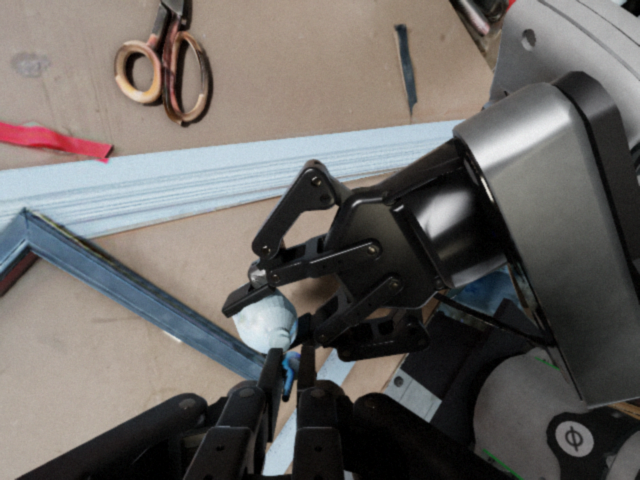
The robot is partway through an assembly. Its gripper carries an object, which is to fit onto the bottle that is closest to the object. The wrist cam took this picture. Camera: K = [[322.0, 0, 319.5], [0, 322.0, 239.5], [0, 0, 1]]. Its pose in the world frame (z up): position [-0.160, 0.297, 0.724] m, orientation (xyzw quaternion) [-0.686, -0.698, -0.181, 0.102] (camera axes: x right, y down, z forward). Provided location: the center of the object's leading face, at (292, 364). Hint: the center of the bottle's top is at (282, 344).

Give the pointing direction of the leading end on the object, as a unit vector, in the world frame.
[0.08, 0.40, -0.91]

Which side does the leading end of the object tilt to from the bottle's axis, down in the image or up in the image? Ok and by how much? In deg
5° down

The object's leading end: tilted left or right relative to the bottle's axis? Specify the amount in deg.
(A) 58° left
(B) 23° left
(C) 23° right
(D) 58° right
C

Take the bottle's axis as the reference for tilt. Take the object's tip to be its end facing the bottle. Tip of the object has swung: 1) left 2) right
2

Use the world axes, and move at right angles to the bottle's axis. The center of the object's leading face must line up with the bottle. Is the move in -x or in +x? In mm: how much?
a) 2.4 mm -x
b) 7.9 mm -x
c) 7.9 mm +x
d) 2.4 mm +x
a

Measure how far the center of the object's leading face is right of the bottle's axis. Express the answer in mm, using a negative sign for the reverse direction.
-0.4

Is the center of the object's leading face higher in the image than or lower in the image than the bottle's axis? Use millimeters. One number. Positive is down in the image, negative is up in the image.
2.4

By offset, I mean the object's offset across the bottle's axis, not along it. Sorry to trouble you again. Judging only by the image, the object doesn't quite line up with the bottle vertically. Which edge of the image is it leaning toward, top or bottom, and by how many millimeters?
Bottom, 2.4 mm

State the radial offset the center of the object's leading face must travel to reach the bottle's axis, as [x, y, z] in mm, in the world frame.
[-2.4, 0.3, 0.0]

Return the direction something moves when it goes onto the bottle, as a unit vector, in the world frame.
[0.00, 0.00, -1.00]
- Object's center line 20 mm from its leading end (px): (287, 383)
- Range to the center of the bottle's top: 18.4 cm
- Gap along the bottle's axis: 17.8 mm
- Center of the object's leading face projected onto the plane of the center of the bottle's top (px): (281, 349)
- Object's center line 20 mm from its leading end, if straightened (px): (306, 385)
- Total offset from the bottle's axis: 2.5 mm
